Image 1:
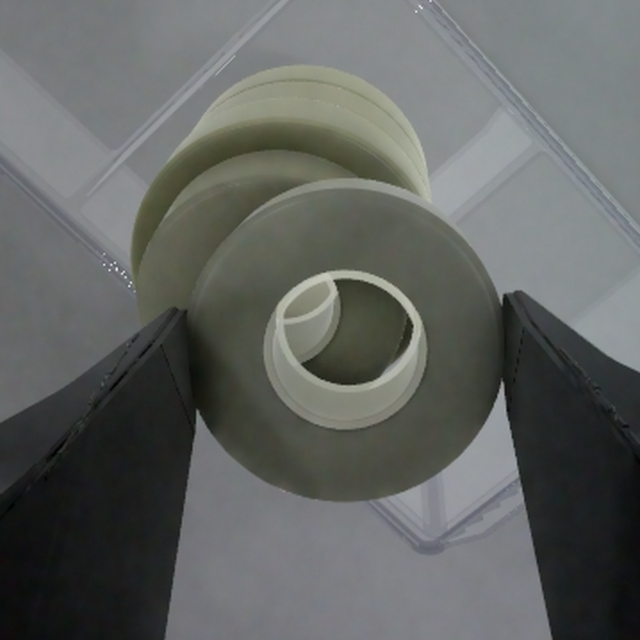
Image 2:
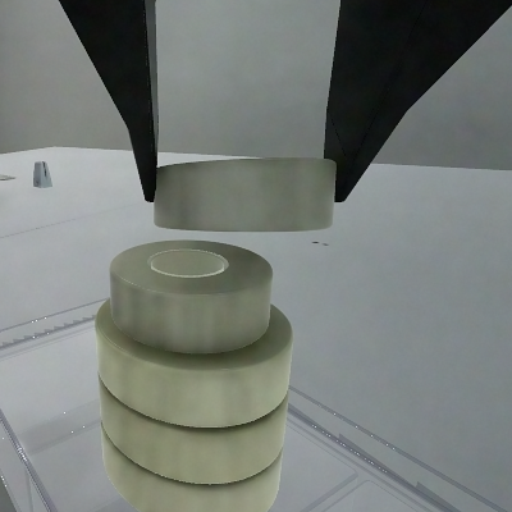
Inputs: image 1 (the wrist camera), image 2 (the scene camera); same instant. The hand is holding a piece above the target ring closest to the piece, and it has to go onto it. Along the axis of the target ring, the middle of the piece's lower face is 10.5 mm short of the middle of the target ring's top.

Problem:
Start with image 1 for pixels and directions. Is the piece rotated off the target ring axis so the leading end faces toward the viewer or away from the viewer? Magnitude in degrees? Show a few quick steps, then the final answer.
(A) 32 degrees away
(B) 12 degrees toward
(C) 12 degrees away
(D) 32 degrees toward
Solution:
Leading end at (348, 321)
10 mm back along its center line: (347, 337)
If it were straight, that would be at (346, 350)
The difference has a component of 12.5 px toward the viewer
At about 5.84 px/mm, that's 12.5 / 5.84 = 2.1 mm
Its back end leans asin(2.1 / 10) = 12° that way, so its leading end points away from the viewer
Answer: C
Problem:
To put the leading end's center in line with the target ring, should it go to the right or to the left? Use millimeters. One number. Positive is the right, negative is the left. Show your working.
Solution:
Leading end at (348, 321), target ring at (271, 307)
Gap along the axis ≈ 10.5 mm
Pushed straight on, it lands at (350, 295)
Its miss has a component of 76.1 px to the right
Scale that way ≈ 5.77 px/mm
Offset = 76.1 / 5.77 = 13.2 mm
Answer: -13.2
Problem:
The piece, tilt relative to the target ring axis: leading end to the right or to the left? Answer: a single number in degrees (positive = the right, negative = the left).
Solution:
2
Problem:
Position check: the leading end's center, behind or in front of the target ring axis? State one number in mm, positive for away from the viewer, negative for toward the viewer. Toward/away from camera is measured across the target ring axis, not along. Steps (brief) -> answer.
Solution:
Image 1: leading end at (348, 321), target ring at (271, 307)
Image 2: leading end at (236, 226), target ring at (186, 261)
Let g be the gap along the axis, d the offset away from image 1's camera, and s the offset to the right in image 1
s ≈ 13.2 mm
In image 1 it looks -0.6 mm out along the axis: 0.44 g + 0.9 d - 0.08 s = -0.6
In image 2 it looks 10.6 mm out along the axis: 0.94 g - 0.35 d - 0.06 s = 10.6
Solving: g = 10.4 mm, d = -4.6 mm
Answer: -4.6
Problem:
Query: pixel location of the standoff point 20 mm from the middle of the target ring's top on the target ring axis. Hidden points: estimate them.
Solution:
(258, 363)
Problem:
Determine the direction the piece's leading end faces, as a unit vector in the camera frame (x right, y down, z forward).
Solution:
[-0.03, -0.13, 0.99]
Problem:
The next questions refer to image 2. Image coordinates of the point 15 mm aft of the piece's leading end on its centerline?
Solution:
(238, 175)
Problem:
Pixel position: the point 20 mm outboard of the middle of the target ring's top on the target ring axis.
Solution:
(187, 197)
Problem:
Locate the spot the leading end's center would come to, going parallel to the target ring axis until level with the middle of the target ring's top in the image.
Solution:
(234, 260)
